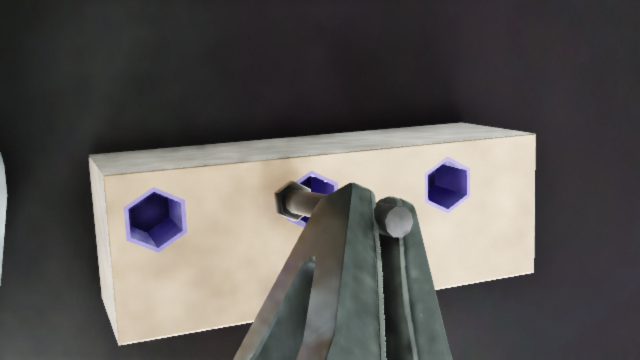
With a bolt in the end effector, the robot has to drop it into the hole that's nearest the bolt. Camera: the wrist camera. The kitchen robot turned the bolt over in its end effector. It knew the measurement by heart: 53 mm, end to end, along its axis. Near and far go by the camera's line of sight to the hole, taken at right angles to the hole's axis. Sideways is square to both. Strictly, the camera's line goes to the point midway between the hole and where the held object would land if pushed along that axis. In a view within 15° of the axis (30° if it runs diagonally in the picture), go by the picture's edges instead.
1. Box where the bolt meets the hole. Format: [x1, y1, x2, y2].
[170, 100, 370, 300]
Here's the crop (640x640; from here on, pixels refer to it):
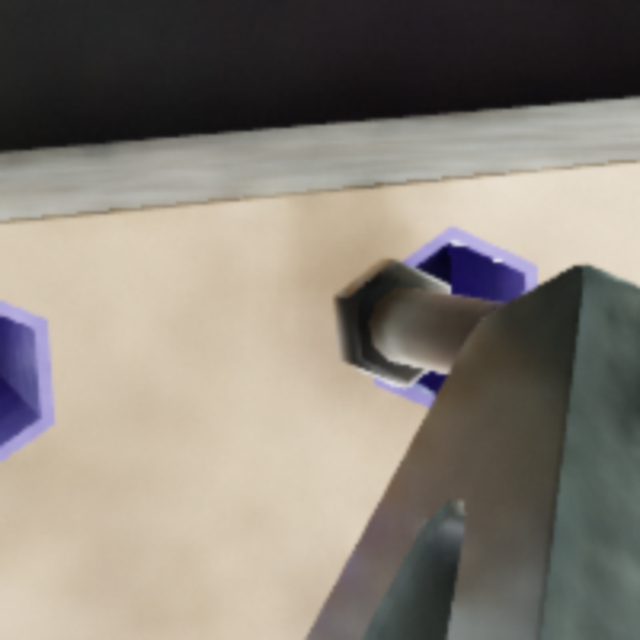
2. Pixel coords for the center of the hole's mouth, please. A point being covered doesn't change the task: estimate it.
(456, 324)
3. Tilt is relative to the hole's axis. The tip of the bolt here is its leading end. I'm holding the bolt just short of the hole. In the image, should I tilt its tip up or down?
Up
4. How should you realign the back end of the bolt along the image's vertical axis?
Tilt it down
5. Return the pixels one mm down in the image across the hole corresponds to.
13.2
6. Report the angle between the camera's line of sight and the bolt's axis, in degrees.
21.0°
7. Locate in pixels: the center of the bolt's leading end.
(384, 320)
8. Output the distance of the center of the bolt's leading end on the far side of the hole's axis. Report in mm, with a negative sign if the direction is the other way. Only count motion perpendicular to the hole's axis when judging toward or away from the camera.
-6.6
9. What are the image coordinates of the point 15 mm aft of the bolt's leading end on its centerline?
(462, 336)
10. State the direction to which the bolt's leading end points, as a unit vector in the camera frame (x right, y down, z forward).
[-0.39, -0.04, 0.92]
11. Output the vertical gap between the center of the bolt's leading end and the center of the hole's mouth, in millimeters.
3.2 mm
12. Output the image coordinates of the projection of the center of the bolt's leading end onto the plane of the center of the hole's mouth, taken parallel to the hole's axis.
(370, 313)
